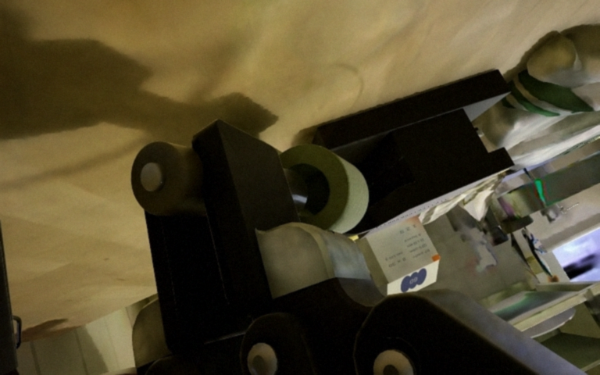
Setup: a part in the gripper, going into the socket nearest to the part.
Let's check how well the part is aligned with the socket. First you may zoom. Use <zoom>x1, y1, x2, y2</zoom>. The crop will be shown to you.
<zoom>120, 60, 350, 290</zoom>
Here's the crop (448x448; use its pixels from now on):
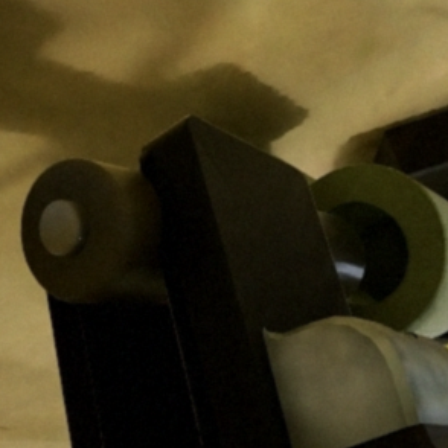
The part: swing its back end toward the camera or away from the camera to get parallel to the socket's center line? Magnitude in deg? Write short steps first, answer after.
Leading end at (327, 259)
50 mm back along its center line: (77, 238)
If it were straight, that would be at (113, 213)
The difference has a component of 30.4 px away from the camera
At about 8.84 px/mm, that's 30.4 / 8.84 = 3.4 mm
Its back end leans asin(3.4 / 50) = 4° that way, so its leading end points toward the camera
Final answer: toward, 4°
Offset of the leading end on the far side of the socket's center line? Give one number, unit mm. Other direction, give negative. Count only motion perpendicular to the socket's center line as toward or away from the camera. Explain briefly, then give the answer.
Leading end at (327, 259), socket at (358, 252)
Gap along the axis ≈ 4.1 mm
Pushed straight in, it lands at (337, 261)
Its miss has a component of 18.7 px away from the camera
Scale that way ≈ 6.01 px/mm
Offset = 18.7 / 6.01 = 3.1 mm
Final answer: +3.1
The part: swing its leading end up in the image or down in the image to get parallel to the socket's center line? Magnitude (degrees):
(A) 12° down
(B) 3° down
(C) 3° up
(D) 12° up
B
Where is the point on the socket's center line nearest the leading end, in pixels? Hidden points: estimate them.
(348, 250)
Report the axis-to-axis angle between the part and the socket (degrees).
5°
